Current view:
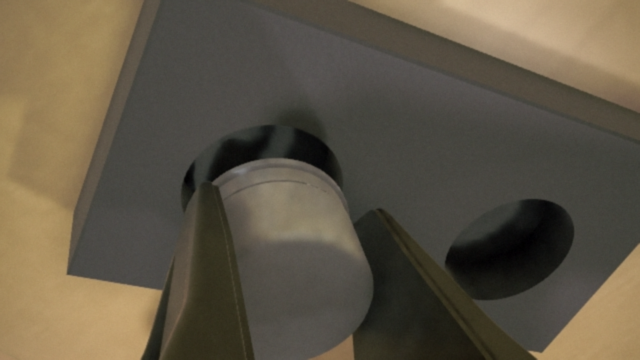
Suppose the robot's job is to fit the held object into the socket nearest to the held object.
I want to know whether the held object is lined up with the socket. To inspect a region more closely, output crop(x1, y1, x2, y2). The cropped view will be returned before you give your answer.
crop(100, 50, 410, 360)
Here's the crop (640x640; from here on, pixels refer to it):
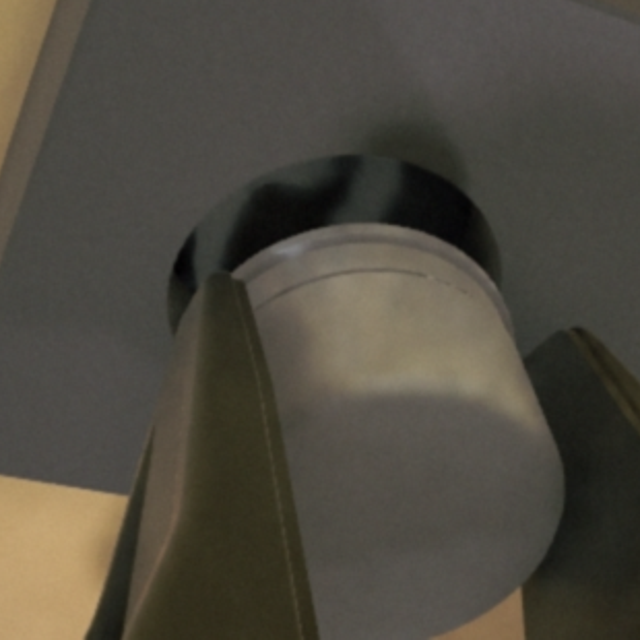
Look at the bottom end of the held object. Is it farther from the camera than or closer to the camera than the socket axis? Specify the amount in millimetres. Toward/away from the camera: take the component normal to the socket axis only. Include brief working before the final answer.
Leading end at [351, 362], socket at [338, 297]
Gap along the axis ≈ 6.1 mm
Pushed straight in, it lands at [342, 323]
Its miss has a component of 26.2 px farther from the camera
Scale that way ≈ 7.74 px/mm
Offset = 26.2 / 7.74 = 3.4 mm
So: Farther, 3.4 mm
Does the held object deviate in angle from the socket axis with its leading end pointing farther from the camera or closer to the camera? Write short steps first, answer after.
Leading end at [351, 362]
20 mm back along its center line: [382, 501]
If it were straight, that would be at [385, 512]
The difference has a component of 11.5 px closer to the camera
At about 7.95 px/mm, that's 11.5 / 7.95 = 1.4 mm
Its tail end leans asin(1.4 / 20) = 4° that way, so its leading end points farther from the camera
So: Farther
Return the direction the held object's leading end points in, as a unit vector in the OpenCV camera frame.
[-0.19, -0.54, 0.82]
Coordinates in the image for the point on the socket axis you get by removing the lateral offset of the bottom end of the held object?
[347, 335]
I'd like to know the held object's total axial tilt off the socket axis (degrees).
4 degrees
